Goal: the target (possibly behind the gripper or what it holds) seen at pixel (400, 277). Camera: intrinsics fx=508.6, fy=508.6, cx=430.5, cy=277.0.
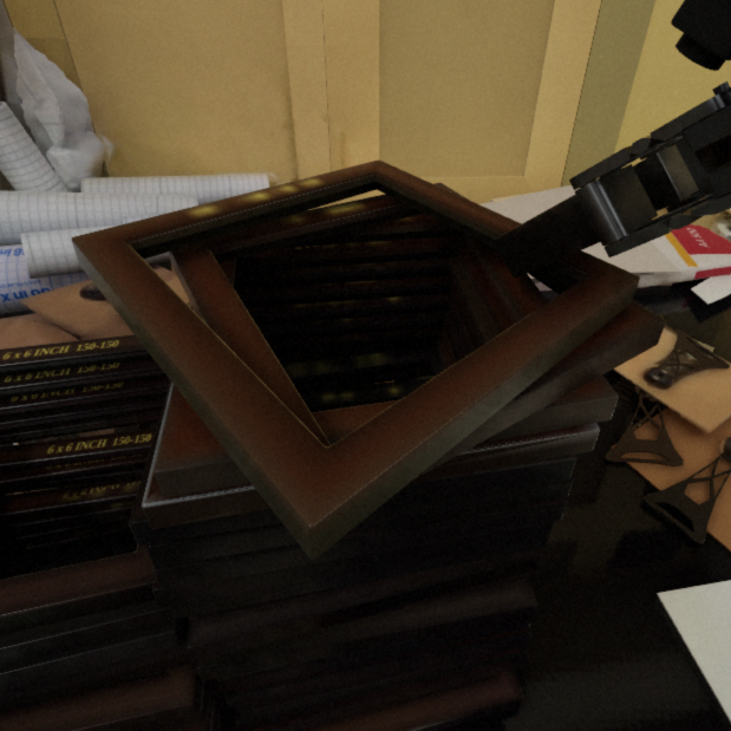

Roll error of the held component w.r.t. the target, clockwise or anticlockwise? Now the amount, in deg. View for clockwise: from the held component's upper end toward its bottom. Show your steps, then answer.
Across its bottom, its midline runs from [163, 372] to [482, 230]
Matched to the target, that would run from [149, 346] to [503, 242]
So it's rolled about 11° anticlockwise
Answer: anticlockwise, 11°

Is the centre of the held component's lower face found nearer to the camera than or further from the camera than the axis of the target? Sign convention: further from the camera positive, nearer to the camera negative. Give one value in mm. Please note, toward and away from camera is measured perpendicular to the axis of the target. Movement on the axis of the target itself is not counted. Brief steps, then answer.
Bottom at [360, 284], target at [400, 277]
Gap along the axis ≈ 4.3 mm
Pushed straight on, it lands at [360, 292]
Its miss has a component of 15.4 px nearer to the camera
Scale that way ≈ 1.18 px/mm
Offset = 15.4 / 1.18 = 13.1 mm
Answer: -13.1

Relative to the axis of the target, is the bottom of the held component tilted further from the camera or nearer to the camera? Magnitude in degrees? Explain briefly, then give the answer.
Bottom at [360, 284]
10 mm back along its center line: [360, 266]
If it were straight, that would be at [360, 266]
The difference has a component of 0.1 px further from the camera
At about 1.18 px/mm, that's 0.1 / 1.18 = 0.1 mm
Its upper end leans asin(0.1 / 10) = 1° that way, so its bottom points nearer to the camera
Answer: nearer, 1°
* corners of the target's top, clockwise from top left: [164, 239], [440, 181], [668, 319], [300, 513]
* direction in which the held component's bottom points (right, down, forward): [-0.07, 0.84, 0.54]
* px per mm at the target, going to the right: 2.0
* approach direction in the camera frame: [-0.06, 0.84, 0.55]
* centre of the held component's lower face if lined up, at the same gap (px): [400, 269]
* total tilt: 1°
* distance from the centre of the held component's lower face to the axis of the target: 22.8 mm
